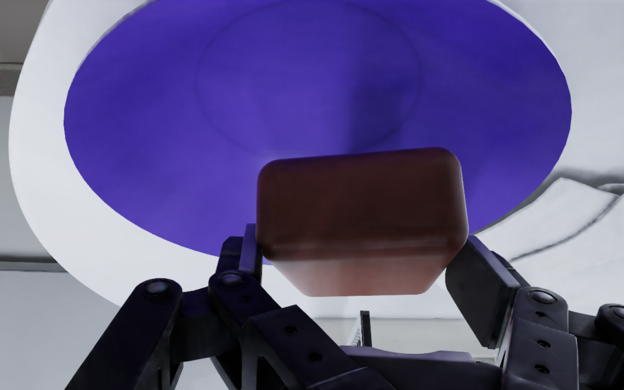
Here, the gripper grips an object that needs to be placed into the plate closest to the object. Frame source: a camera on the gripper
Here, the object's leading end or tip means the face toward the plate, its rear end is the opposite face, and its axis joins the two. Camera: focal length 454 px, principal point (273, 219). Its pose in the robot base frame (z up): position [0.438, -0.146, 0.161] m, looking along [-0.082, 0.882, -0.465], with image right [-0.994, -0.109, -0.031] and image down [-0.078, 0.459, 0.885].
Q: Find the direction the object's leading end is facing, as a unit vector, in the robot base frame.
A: [0.05, -0.18, -0.98]
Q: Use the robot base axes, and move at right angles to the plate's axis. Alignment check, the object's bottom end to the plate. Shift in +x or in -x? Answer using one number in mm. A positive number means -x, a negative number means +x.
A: -19.7
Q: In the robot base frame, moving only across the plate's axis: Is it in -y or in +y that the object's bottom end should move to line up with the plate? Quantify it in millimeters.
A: 8.8 mm +y
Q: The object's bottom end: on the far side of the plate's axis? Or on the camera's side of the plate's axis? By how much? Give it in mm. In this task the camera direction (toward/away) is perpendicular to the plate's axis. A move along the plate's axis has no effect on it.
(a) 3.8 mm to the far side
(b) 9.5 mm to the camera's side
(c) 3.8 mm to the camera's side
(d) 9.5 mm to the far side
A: c
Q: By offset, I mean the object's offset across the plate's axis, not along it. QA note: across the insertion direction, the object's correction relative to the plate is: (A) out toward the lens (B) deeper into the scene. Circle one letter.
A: B
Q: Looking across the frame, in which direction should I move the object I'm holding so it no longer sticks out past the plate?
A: To the left.
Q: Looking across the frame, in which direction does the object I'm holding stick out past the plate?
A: To the right.
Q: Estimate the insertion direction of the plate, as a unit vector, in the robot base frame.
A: [0.00, 0.00, -1.00]
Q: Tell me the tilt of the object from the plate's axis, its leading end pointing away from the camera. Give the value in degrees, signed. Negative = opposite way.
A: -11
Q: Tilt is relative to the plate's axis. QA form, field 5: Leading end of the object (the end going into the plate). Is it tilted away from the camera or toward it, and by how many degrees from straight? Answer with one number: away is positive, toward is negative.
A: -11°
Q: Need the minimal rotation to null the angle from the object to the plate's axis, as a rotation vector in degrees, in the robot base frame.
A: [10, 3, 0]
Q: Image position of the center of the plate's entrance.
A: (306, 180)
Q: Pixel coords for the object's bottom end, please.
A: (357, 197)
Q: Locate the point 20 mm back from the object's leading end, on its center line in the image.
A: (359, 244)
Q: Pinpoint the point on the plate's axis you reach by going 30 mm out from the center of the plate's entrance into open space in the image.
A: (307, 241)
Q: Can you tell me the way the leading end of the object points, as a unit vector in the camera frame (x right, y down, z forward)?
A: [0.00, -0.95, 0.30]
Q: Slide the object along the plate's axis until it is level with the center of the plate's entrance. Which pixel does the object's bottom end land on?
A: (355, 173)
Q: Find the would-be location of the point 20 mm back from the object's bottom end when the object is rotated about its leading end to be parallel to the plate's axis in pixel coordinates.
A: (360, 241)
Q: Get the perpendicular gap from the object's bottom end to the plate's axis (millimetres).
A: 21.5
